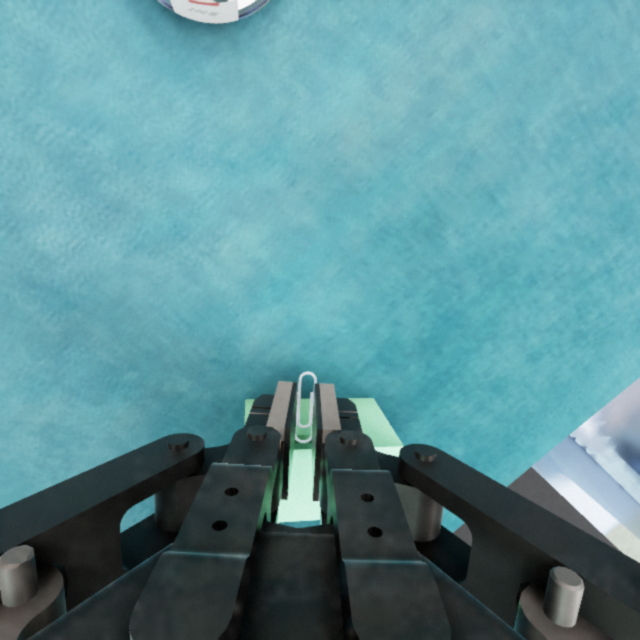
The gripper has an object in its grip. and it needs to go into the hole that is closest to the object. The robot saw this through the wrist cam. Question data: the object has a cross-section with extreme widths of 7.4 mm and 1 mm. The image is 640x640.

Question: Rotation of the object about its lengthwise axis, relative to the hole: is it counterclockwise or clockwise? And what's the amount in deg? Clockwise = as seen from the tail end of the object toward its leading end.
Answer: Clockwise, 8°

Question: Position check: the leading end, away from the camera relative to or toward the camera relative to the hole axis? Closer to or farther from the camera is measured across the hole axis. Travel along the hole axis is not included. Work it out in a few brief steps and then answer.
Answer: Leading end at [303, 442], hole at [304, 438]
Gap along the axis ≈ 0.6 mm
Pushed straight in, it lands at [303, 444]
Its miss has a component of 5.4 px toward the camera
Scale that way ≈ 1.44 px/mm
Offset = 5.4 / 1.44 = 3.8 mm
=> Toward

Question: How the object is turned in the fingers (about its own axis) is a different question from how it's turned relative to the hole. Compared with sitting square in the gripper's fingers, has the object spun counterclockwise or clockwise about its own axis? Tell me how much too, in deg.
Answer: Counterclockwise, 1°

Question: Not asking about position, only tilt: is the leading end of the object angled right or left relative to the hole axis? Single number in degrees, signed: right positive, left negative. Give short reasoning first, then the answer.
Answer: Leading end at [303, 442]
20 mm back along its center line: [305, 392]
If it were straight, that would be at [306, 392]
The difference has a component of 0.6 px left
At about 2.84 px/mm, that's 0.6 / 2.84 = 0.2 mm
Its tail end leans asin(0.2 / 20) = 1° that way, so its leading end points right
=> 1
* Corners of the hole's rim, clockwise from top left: [287, 435], [319, 434], [321, 442], [288, 443]
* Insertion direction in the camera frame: [-0.07, 0.96, 0.26]
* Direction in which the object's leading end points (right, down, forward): [-0.06, 0.96, 0.27]
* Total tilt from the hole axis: 1°
